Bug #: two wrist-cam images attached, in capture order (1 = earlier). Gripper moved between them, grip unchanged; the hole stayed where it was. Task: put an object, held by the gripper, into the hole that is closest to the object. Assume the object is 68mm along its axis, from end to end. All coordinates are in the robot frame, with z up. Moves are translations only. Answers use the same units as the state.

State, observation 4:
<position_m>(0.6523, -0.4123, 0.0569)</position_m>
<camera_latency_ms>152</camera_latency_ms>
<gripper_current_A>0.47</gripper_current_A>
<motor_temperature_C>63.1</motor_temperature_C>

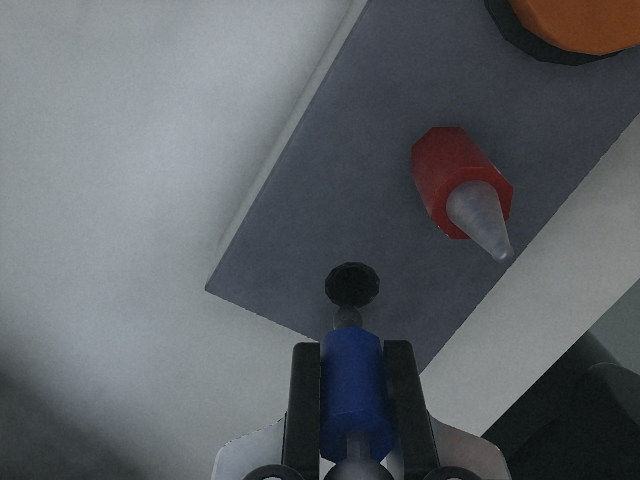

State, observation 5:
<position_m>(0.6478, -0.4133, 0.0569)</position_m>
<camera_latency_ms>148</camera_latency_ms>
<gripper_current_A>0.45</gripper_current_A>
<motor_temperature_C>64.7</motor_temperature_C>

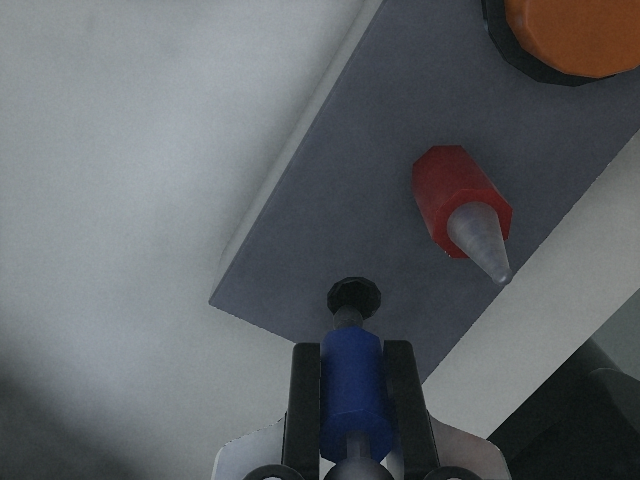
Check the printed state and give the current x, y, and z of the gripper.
(0.6478, -0.4133, 0.0569)
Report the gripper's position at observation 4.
(0.6523, -0.4123, 0.0569)
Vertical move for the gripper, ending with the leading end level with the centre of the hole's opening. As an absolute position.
(0.6478, -0.4133, 0.0543)
